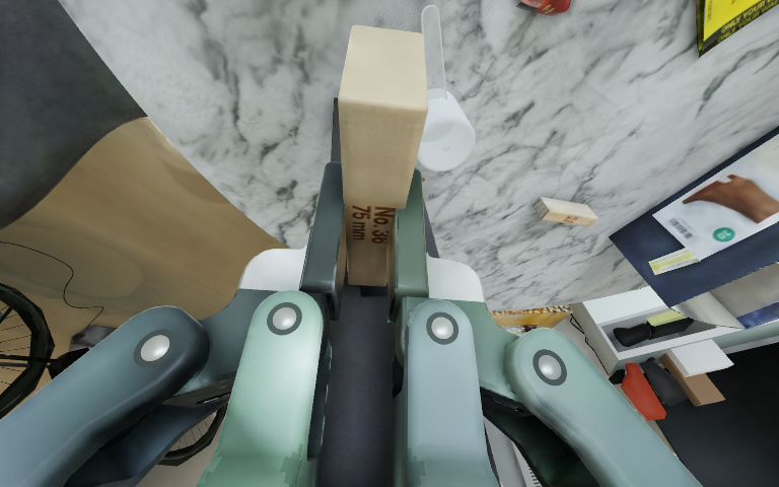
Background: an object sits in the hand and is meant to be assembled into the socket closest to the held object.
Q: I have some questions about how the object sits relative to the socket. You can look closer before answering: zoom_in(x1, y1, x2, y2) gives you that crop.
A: zoom_in(250, 0, 630, 380)
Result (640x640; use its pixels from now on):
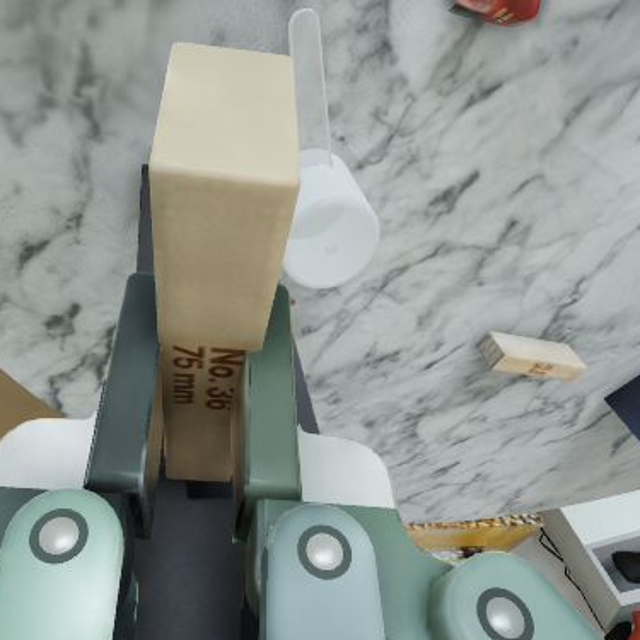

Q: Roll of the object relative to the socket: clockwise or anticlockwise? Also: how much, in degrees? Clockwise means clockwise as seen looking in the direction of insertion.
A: 6° clockwise

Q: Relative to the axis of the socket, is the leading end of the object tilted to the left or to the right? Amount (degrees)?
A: 1° left

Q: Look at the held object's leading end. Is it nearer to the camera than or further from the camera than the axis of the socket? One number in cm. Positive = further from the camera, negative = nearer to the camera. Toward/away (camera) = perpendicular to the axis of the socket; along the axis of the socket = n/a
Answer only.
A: -0.06

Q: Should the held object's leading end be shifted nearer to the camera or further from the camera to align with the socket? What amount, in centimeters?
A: 0.06 cm further

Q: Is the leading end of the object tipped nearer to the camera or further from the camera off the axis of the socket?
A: Further

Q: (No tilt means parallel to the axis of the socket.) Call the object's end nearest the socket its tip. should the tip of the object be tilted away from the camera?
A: no

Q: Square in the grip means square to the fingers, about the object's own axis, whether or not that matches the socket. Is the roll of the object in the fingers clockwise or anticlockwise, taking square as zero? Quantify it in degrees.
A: 0°

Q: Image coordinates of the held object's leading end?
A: (201,433)

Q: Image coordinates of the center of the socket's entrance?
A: (221,448)

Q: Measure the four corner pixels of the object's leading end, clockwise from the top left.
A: (175,387), (233,391), (230,483), (165,479)

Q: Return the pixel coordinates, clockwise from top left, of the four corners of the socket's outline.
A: (183,405), (250,404), (265,496), (187,499)

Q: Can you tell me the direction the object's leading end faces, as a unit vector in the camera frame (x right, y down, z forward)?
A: [-0.10, 0.51, 0.85]

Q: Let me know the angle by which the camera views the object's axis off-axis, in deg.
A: 28

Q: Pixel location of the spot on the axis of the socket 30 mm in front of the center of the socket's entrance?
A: (232,360)

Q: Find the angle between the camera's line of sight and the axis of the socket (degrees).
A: 36

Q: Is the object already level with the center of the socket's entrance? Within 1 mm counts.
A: No

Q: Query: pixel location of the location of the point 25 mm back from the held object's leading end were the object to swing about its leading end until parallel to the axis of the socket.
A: (206,356)

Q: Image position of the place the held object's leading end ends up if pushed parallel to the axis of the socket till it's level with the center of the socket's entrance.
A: (200,448)
